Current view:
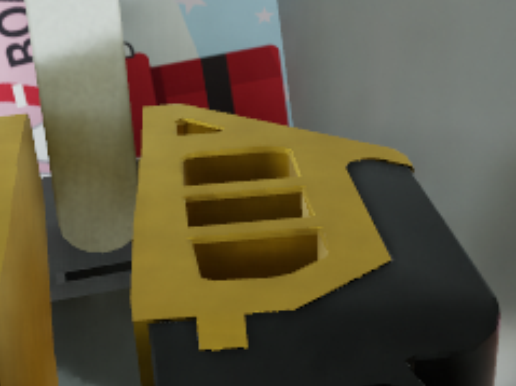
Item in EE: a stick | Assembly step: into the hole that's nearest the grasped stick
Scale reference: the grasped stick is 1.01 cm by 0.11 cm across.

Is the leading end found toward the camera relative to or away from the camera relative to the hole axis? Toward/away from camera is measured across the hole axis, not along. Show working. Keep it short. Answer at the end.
Leading end at x=104, y=249, hole at x=107, y=269
Gap along the axis ≈ 5.0 mm
Pushed straight in, it lands at x=111, y=281
Its miss has a component of 11.9 px toward the camera
Scale that way ≈ 5.11 px/mm
Offset = 11.9 / 5.11 = 2.3 mm
Answer: toward

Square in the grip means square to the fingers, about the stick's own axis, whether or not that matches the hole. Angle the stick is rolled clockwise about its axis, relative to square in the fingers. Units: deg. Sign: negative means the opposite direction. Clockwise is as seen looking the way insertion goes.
-3

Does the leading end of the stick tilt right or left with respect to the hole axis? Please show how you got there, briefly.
Leading end at x=104, y=249
30 mm back along its center line: x=76, y=36
If it were straight, that would be at x=56, y=41
The difference has a component of 20.4 px right
At about 9.08 px/mm, that's 20.4 / 9.08 = 2.2 mm
Its rear end leans asin(2.2 / 30) = 4° that way, so its leading end points left
Answer: left

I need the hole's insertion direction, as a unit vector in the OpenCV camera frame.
[0.22, 0.79, 0.57]

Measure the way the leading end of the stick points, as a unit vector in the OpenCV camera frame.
[0.14, 0.81, 0.57]

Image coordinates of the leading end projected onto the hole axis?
x=100, y=238
